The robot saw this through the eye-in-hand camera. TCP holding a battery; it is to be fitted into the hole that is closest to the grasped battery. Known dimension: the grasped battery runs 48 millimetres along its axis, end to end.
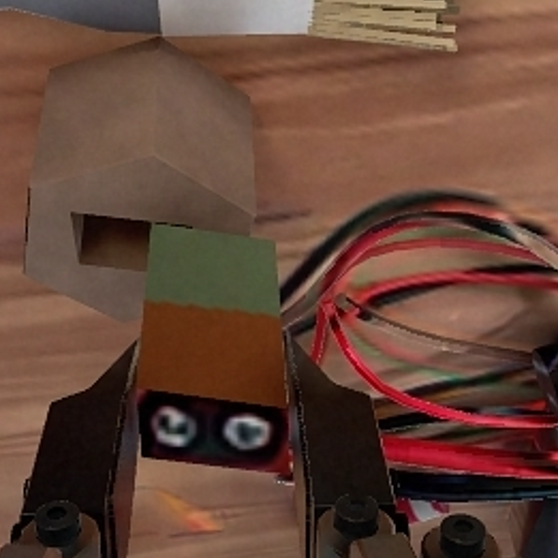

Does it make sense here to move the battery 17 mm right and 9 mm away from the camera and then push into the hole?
No. That move goes the wrong way. Tilt the battery's back end 10.6 degrees away from the camera, pivoting on its leading end. Shift the battery 17 mm left and 9 mm away from the camera. Then push it straight in.

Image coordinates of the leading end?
[216, 263]

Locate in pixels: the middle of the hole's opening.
[136, 246]

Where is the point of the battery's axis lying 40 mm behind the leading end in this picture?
[215, 401]

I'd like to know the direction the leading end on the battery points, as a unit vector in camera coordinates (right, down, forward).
[-0.04, -0.57, 0.82]

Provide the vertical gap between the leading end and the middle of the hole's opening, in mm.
13 mm

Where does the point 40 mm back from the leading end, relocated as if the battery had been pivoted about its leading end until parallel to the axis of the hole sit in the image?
[218, 428]
